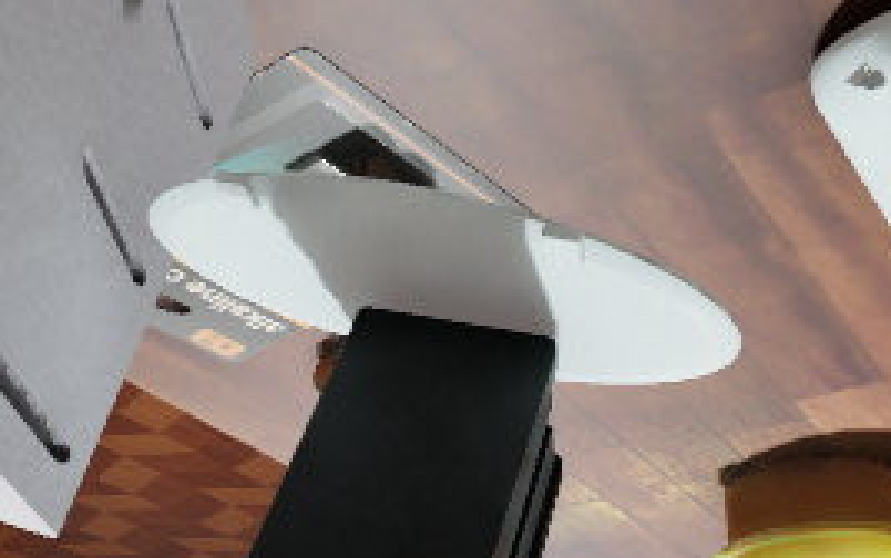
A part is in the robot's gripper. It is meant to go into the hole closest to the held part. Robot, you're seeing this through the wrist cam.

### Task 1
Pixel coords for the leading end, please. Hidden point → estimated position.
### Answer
(154, 230)
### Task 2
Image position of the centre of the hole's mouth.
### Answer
(116, 225)
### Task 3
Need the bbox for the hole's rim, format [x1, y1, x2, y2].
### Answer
[83, 151, 144, 285]
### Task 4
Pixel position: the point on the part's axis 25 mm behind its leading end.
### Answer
(340, 266)
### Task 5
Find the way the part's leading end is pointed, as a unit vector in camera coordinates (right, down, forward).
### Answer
[-0.89, -0.20, 0.41]
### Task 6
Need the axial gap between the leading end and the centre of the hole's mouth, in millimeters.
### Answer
6.2
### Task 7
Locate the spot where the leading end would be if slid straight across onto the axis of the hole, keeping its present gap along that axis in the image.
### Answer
(159, 234)
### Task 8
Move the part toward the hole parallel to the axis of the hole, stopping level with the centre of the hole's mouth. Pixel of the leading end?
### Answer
(110, 221)
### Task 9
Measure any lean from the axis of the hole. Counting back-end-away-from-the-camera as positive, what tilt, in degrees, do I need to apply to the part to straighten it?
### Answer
6.1 degrees
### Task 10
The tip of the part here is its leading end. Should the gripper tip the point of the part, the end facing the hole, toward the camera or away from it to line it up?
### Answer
Toward the camera
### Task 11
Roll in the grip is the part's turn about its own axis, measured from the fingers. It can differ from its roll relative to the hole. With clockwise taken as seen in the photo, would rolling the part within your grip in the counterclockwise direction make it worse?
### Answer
Yes
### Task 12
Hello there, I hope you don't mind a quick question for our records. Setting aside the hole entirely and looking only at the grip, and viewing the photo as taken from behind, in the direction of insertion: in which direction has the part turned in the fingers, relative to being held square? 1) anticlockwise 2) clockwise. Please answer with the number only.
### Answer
1
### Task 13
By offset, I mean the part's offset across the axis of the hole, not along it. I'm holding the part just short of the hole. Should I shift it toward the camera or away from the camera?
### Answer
I should shift it away from the camera.
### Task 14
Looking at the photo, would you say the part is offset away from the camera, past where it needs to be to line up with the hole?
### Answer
No
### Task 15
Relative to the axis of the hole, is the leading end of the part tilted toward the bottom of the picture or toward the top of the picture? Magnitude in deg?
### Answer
1.0 degrees down
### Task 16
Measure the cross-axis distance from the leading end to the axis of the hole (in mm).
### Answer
2.1
